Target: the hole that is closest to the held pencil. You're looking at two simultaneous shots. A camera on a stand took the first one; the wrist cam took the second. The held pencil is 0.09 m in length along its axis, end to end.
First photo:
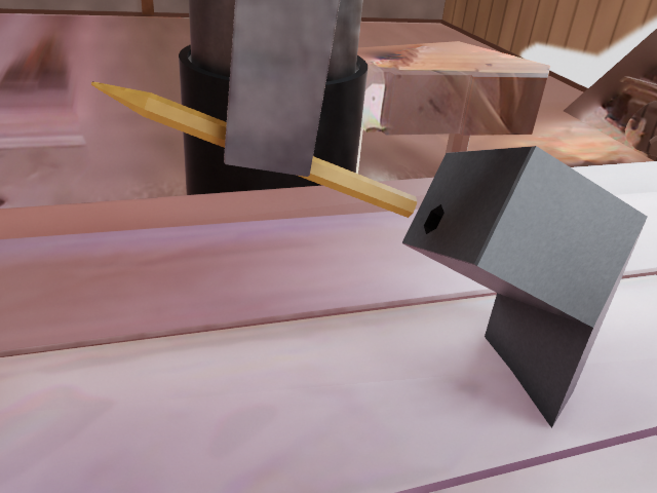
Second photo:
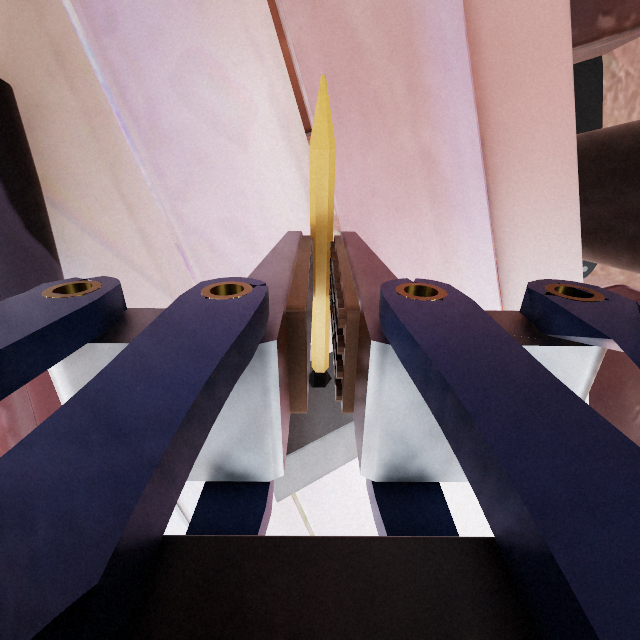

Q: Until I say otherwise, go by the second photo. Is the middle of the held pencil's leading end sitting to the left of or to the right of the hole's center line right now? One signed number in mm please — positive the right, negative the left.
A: +0.4

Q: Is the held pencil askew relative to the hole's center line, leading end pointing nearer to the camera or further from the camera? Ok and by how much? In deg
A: 8° nearer

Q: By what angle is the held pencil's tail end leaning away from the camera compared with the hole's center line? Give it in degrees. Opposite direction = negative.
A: +8

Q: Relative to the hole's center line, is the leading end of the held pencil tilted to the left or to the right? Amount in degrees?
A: 1° left
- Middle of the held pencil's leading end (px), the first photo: (412, 207)
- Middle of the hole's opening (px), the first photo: (433, 219)
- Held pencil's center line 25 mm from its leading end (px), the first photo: (331, 175)
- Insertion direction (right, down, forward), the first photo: [0.86, 0.43, 0.29]
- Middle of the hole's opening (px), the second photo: (319, 378)
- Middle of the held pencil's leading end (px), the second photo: (320, 367)
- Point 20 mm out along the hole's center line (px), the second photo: (318, 346)
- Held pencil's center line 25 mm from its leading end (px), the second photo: (320, 314)
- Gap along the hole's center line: 7.4 mm
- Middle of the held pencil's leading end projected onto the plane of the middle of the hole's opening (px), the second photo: (320, 378)
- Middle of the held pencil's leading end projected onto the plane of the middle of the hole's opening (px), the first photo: (433, 218)
